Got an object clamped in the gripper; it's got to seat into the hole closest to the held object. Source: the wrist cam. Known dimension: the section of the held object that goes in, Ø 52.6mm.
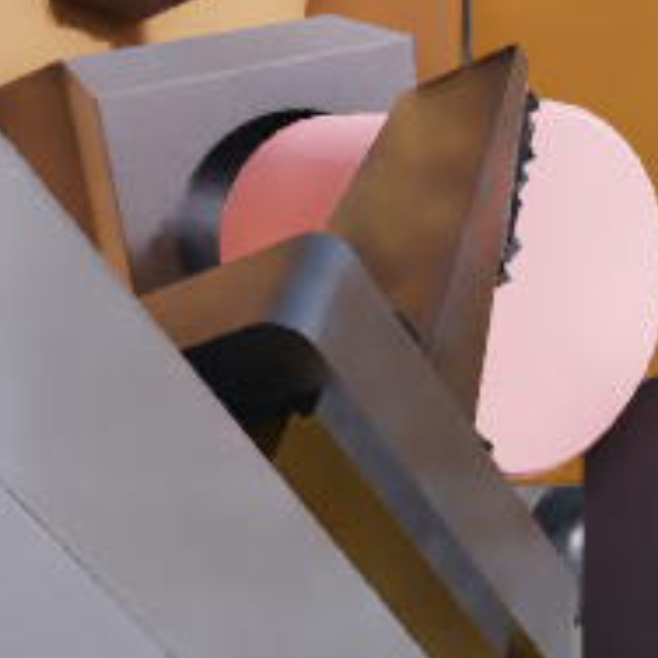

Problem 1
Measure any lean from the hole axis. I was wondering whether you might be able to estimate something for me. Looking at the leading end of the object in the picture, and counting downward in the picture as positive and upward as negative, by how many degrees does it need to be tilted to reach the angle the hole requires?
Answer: -11°

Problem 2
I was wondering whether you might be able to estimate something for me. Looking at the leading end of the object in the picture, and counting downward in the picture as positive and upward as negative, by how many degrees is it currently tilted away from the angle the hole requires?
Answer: +11°

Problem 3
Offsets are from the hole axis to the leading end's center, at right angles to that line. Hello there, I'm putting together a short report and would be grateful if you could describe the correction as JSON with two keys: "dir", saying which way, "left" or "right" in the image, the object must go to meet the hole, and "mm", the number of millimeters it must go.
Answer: {"dir": "left", "mm": 3.7}

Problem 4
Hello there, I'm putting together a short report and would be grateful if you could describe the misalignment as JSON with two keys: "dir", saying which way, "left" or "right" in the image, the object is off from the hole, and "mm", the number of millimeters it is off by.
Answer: {"dir": "right", "mm": 3.7}

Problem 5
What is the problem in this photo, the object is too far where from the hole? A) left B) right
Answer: B

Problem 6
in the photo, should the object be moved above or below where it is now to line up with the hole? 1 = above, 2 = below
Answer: 2

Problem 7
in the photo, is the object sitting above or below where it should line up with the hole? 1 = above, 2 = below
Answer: 1

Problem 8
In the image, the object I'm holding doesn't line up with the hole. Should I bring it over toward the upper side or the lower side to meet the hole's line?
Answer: lower

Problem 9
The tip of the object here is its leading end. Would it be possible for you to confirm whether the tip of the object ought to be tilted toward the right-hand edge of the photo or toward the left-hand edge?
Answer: It ought to be tilted toward the right-hand edge.

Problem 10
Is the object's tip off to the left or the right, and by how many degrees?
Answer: The left, 4°

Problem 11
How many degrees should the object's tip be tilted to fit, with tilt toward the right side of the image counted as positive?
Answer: 4°
